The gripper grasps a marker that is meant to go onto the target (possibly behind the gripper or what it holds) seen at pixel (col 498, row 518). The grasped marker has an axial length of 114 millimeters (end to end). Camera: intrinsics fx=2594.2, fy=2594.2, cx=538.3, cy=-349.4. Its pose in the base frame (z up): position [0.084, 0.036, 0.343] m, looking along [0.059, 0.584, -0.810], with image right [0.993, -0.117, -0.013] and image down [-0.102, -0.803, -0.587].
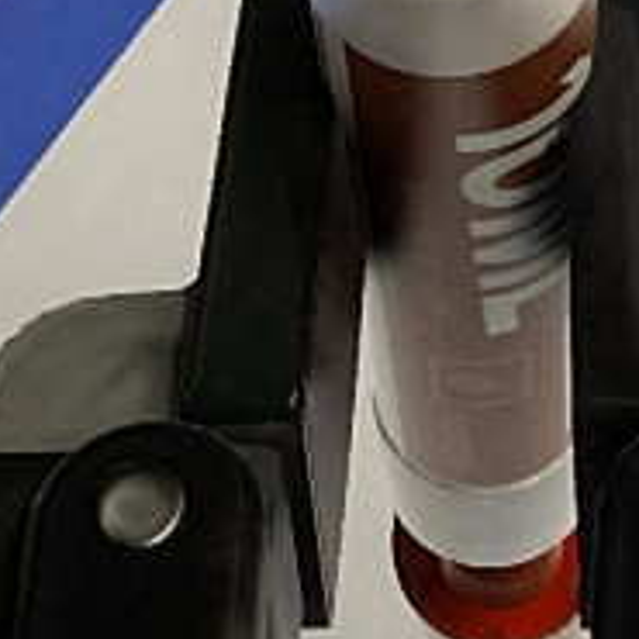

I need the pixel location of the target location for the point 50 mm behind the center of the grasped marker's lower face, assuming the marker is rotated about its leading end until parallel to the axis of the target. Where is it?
(471, 217)

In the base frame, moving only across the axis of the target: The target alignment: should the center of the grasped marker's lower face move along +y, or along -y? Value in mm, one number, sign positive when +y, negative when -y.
-2.9

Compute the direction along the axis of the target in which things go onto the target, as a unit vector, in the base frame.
[0.00, 0.00, -1.00]

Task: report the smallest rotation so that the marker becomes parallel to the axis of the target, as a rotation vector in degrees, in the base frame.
[3, 0, 0]

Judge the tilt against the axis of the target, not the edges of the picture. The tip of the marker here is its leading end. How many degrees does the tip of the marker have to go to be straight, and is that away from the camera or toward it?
3°, away from the camera

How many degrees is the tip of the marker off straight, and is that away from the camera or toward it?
3°, toward the camera

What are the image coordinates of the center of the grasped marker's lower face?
(491, 461)

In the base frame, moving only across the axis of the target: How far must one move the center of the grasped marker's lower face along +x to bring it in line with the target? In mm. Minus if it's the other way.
0.1

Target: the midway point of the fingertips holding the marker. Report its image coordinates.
(468, 59)

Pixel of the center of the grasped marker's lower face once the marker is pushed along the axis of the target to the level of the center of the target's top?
(493, 484)

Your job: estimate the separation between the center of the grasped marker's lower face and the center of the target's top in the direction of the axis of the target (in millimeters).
5.9 mm

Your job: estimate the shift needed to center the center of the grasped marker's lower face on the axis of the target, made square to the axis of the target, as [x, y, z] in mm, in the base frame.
[0.1, -2.9, 0.0]

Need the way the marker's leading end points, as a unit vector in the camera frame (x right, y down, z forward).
[0.02, 0.62, 0.78]

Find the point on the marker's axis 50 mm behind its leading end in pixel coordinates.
(469, 186)

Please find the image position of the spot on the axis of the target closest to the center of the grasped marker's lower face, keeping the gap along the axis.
(496, 495)

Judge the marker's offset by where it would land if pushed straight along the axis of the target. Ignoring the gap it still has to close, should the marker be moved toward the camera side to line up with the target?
Yes
